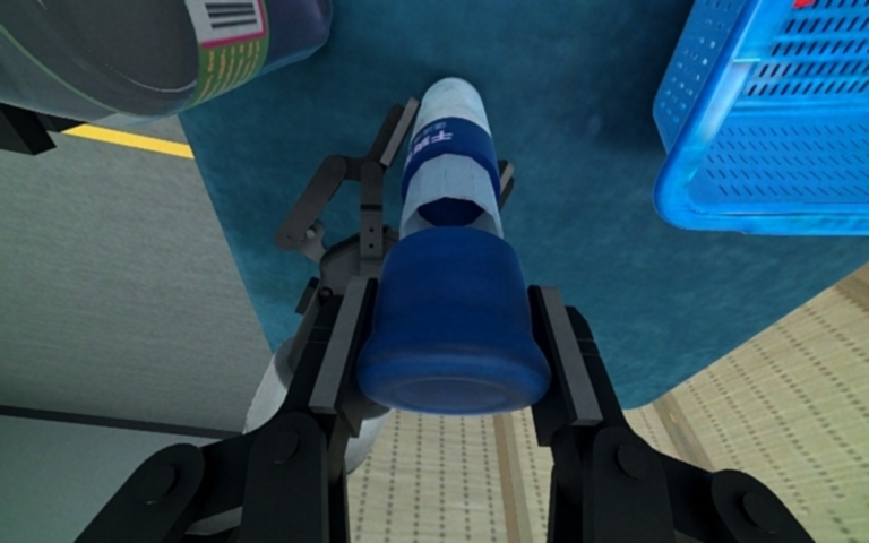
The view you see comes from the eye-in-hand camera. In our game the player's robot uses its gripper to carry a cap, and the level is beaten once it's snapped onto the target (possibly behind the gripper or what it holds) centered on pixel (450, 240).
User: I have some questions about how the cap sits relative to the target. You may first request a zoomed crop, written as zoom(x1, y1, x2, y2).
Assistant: zoom(260, 120, 640, 500)
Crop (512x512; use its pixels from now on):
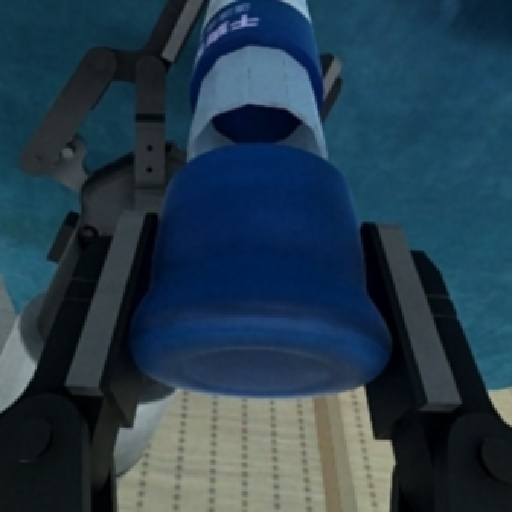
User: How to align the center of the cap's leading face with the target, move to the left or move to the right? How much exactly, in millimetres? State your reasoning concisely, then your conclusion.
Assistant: Leading end at x=257, y=210, target at x=255, y=162
Gap along the axis ≈ 19.5 mm
Pushed straight on, it lands at x=257, y=162
Its miss has a component of 1.9 px to the right
Scale that way ≈ 3.56 px/mm
Offset = 1.9 / 3.56 = 0.5 mm
Answer: left, 0.5 mm
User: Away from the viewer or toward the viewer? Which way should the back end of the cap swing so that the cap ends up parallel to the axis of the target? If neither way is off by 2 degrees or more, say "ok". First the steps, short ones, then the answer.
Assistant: If it were straight, the cap would be seen about 43° from end-on
It's seen about 53° from end-on
Its back end leans 53 - 43 = 10° away from the viewer, so its leading end points toward the viewer
Answer: toward
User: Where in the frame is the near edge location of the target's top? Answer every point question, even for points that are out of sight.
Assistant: x=256, y=97
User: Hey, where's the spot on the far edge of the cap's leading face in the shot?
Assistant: x=256, y=256
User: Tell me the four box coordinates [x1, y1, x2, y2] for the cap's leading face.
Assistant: [164, 143, 352, 256]
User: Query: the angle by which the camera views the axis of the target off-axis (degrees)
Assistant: 37 degrees
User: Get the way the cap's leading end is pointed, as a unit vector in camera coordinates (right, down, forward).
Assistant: [0.04, -0.79, 0.61]
